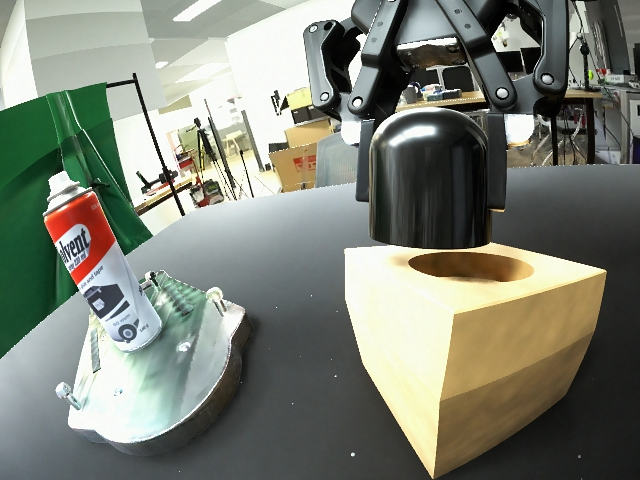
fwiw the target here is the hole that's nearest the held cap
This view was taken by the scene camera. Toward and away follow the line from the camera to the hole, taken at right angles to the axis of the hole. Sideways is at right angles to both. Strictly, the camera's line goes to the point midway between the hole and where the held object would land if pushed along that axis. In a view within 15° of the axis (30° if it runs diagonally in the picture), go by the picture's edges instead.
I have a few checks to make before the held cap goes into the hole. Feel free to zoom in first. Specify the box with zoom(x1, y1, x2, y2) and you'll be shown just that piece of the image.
zoom(230, 80, 550, 400)
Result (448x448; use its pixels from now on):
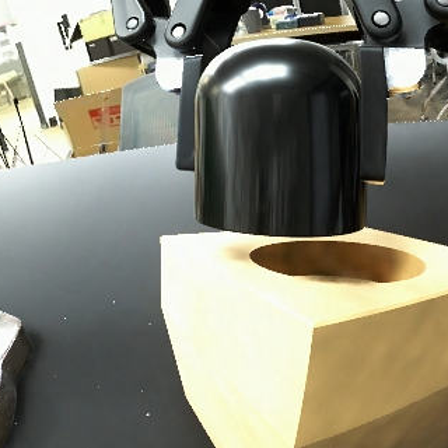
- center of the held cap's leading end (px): x=279, y=218
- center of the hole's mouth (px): x=338, y=257
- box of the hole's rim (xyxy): [249, 240, 426, 283]
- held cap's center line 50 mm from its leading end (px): x=278, y=53
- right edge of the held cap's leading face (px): x=365, y=223
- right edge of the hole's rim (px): x=423, y=261
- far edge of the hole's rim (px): x=334, y=240
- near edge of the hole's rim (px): x=344, y=283
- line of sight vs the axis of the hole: 77°
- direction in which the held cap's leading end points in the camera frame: [0.02, 0.98, 0.19]
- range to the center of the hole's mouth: 13.2 cm
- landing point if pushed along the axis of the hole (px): x=278, y=253

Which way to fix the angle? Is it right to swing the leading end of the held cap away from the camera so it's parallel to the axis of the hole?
no

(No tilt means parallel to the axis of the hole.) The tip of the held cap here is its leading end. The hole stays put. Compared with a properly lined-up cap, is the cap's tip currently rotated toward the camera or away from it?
The tip is rotated 2° away from the camera.

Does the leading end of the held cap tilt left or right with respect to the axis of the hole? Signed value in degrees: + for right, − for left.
-1

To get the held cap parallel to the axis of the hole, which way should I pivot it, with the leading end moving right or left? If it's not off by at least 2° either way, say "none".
none

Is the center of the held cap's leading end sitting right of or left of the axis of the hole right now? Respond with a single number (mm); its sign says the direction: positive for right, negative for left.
-18.8

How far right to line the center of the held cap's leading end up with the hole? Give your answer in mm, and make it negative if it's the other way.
18.8
